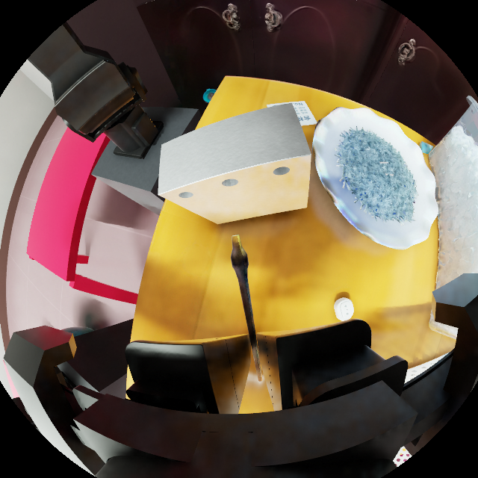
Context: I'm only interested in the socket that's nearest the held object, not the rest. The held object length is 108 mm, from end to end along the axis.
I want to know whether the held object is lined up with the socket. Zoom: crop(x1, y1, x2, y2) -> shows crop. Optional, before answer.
crop(150, 150, 320, 320)
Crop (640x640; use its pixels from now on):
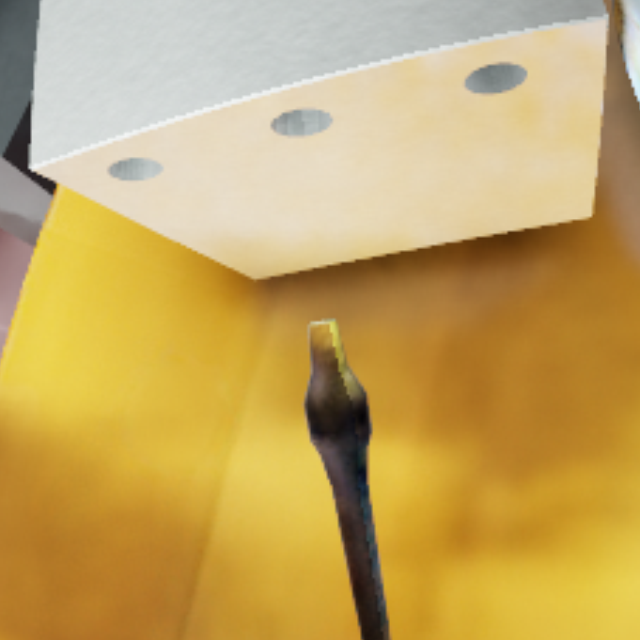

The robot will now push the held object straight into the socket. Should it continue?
Not yet. Swing the held object's tail end 3° to the left and 17° nearer to the camera, pivoting on its leading end. Shift the held object 2.1 mm further from the camera. Then guide it straight in.

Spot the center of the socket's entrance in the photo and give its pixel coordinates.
(301, 123)

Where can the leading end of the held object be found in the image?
(322, 322)

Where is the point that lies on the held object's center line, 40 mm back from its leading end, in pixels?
(366, 584)

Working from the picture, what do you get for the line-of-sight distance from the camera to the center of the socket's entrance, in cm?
11.1 cm

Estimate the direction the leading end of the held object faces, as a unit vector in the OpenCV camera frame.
[-0.16, -0.98, -0.13]

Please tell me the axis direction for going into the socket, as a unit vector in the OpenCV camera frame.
[-0.11, -0.98, 0.17]

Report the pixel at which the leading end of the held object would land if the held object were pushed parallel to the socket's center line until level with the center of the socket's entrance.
(300, 117)

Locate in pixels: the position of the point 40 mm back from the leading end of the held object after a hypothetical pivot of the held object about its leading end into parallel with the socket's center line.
(354, 614)

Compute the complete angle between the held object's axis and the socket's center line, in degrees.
18°
